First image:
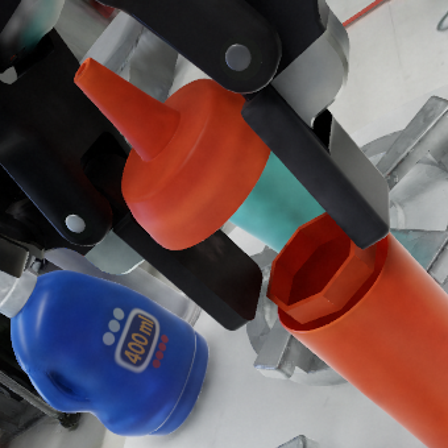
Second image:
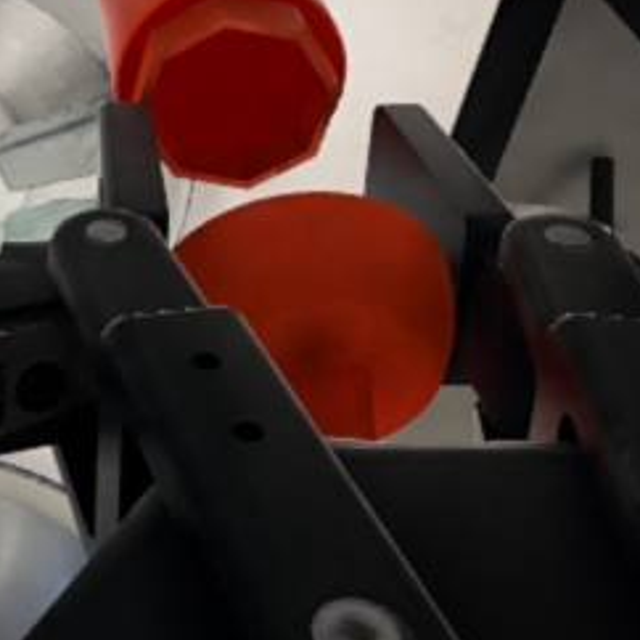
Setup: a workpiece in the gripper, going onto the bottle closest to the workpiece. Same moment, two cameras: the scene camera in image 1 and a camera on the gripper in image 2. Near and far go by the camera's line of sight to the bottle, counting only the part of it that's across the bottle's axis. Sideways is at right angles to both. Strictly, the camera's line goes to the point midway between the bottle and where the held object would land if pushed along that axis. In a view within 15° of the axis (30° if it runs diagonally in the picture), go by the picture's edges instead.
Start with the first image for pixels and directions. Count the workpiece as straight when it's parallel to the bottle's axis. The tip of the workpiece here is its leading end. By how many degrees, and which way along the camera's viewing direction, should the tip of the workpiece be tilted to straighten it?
7° toward the camera
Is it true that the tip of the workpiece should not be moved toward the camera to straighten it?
No
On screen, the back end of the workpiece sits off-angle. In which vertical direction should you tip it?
Up
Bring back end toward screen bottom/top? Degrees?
Toward screen top, 2°
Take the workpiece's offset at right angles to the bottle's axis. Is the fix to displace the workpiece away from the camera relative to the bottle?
Yes
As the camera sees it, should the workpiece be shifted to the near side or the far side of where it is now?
the far side
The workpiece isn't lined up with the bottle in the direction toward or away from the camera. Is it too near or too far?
Too near
